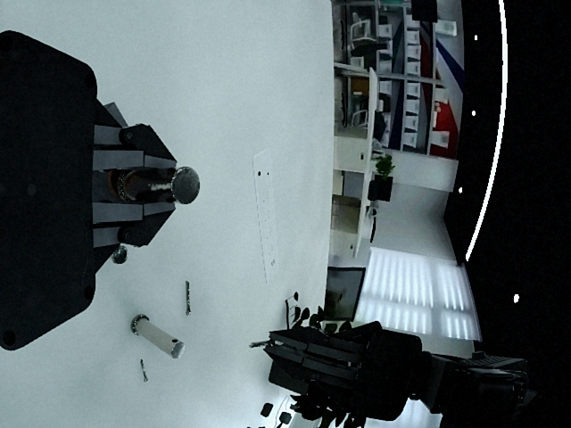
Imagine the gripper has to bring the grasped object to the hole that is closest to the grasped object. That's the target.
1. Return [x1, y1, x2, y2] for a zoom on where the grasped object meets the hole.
[60, 90, 230, 260]
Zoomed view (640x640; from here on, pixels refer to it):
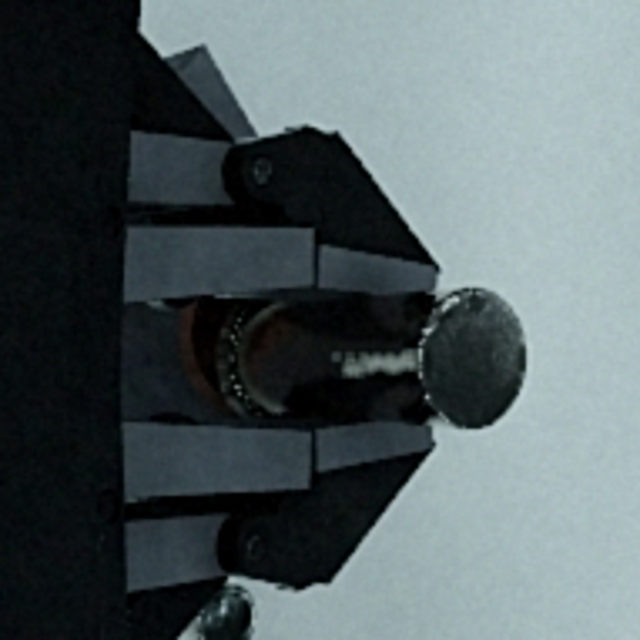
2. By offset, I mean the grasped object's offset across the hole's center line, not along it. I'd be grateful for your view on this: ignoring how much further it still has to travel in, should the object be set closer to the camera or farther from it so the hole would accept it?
closer
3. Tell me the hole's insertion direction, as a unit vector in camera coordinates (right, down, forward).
[-0.92, -0.16, 0.37]
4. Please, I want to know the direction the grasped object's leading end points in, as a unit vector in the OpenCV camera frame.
[-0.87, -0.09, 0.48]
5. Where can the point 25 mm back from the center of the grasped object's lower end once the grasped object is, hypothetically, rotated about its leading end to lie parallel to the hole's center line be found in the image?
[347, 370]
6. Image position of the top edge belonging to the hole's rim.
[265, 257]
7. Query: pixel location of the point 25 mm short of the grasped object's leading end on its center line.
[335, 357]
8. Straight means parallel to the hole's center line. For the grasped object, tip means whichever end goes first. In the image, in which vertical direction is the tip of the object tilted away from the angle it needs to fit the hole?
Down
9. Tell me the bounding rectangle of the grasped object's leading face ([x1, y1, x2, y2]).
[212, 288, 328, 425]
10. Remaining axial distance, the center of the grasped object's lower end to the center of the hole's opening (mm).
3.6 mm
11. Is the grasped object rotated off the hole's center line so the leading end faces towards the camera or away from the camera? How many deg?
7° away
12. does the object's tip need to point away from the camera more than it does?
no
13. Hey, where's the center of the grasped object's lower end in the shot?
[272, 357]
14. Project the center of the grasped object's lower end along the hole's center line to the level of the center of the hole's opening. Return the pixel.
[262, 355]
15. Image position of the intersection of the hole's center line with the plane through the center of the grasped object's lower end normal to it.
[261, 330]
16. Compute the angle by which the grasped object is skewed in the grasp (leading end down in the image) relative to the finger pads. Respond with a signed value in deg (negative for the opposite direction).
0
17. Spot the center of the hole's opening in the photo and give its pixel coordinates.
[252, 329]
